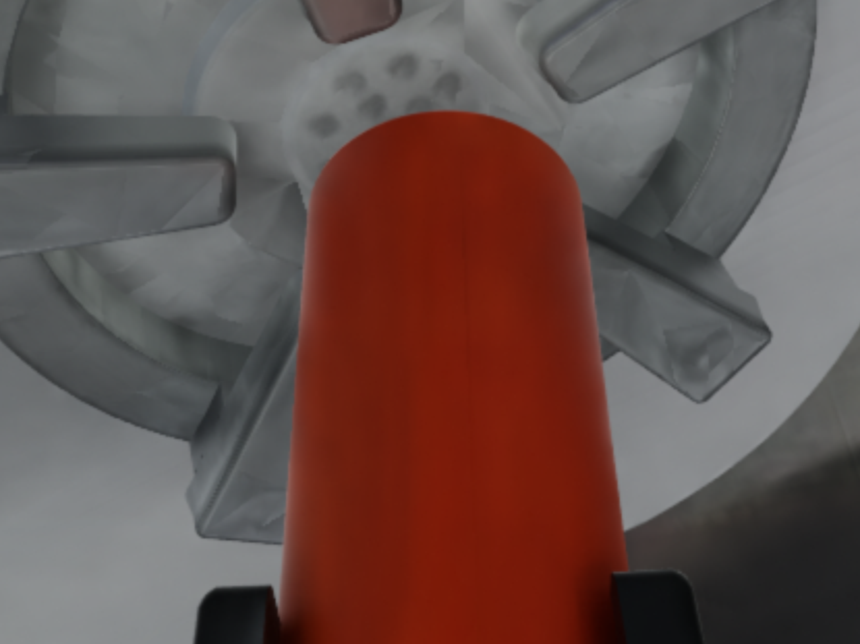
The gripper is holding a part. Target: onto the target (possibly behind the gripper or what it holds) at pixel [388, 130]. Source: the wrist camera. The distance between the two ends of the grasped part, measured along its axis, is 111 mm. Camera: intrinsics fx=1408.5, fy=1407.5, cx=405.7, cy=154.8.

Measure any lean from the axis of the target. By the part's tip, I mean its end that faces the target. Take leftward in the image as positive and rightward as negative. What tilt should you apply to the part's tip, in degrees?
14°
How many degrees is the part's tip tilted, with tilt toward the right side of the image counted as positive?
14°
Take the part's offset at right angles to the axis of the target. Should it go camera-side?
Yes.
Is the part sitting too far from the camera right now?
Yes
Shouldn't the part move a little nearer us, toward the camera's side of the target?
Yes
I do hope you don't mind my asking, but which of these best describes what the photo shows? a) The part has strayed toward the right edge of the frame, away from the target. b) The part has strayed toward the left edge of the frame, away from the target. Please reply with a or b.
a
